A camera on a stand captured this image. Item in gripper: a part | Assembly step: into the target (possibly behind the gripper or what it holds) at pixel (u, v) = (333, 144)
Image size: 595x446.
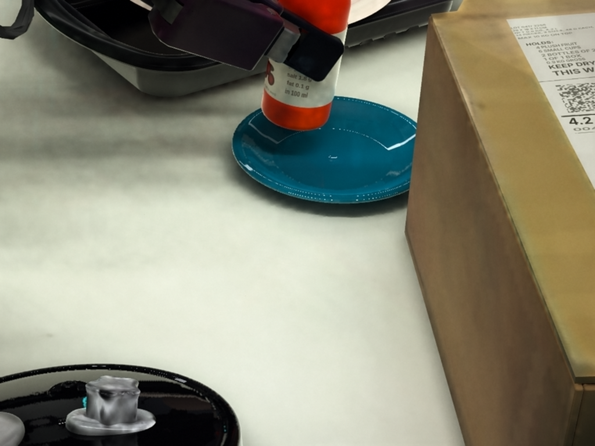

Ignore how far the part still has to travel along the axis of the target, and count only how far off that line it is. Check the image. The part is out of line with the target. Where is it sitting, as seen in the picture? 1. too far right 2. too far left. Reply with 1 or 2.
2
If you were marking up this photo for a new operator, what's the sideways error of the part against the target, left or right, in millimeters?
Left, 20 mm
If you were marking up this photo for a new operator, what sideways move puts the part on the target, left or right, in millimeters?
Right, 20 mm
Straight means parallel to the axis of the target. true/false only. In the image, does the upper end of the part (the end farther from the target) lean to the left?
false
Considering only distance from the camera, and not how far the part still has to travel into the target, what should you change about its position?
Move it closer to the camera
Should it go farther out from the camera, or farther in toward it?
Farther in toward the camera, 11 mm.
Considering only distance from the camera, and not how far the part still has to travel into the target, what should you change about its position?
Move it closer to the camera
